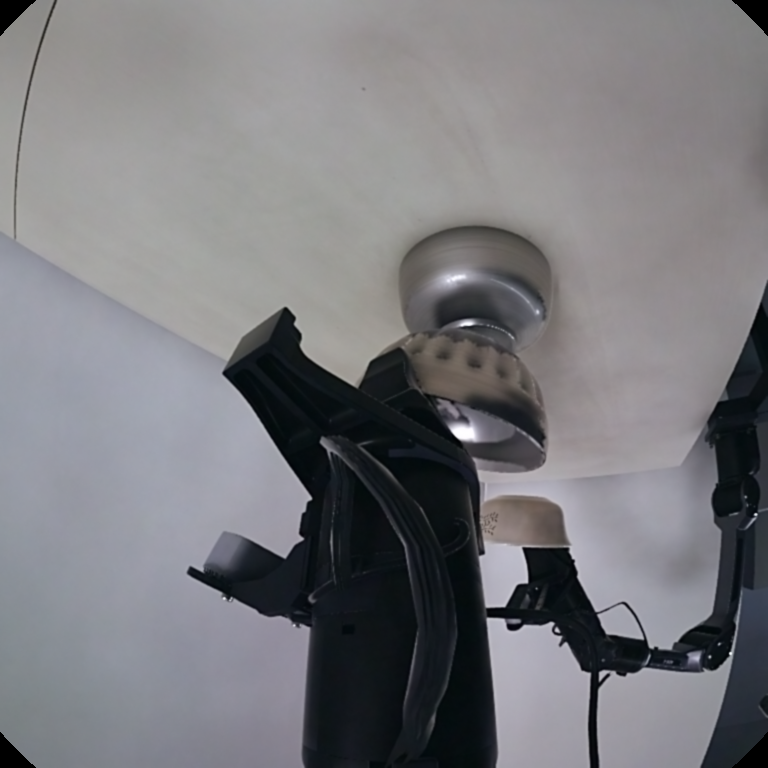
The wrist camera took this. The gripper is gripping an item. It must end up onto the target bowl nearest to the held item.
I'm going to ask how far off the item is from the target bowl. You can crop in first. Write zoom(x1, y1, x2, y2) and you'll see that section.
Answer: zoom(340, 230, 570, 460)
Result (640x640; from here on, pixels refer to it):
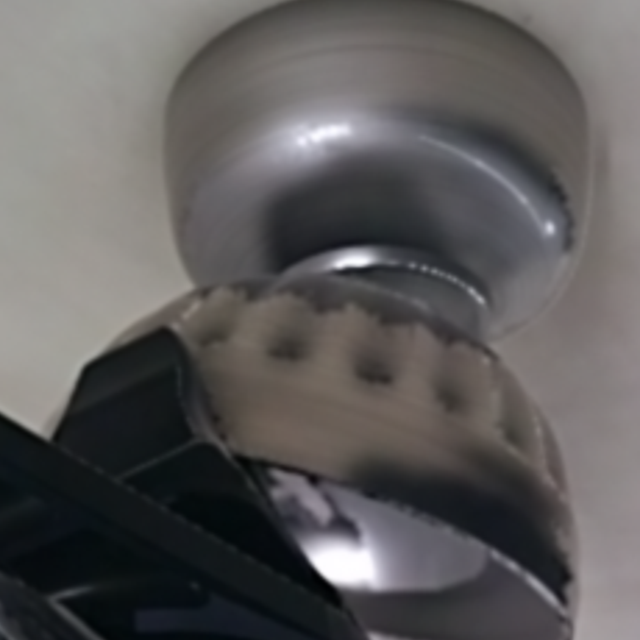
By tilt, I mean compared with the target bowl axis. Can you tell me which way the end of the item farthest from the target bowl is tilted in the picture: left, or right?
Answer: Left
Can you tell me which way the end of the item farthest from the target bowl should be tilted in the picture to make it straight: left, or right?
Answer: Right
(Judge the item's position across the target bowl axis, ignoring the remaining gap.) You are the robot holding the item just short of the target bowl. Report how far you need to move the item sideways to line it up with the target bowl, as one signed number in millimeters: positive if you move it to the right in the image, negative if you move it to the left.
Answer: +5 mm
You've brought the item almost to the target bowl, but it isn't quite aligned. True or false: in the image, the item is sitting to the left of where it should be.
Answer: True
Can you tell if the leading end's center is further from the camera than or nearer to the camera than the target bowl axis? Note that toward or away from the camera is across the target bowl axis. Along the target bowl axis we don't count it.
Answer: Nearer
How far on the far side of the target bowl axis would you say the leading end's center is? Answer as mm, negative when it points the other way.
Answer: -18
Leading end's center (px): [359, 347]
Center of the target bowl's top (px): [378, 328]
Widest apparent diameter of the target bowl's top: 226 px
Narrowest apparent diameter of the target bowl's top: 116 px
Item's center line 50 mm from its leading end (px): [308, 519]
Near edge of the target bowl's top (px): [380, 263]
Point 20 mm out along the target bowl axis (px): [378, 389]
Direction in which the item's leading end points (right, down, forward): [0.35, -0.87, 0.36]
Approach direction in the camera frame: [0.12, -0.91, 0.40]
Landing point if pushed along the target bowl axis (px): [360, 293]
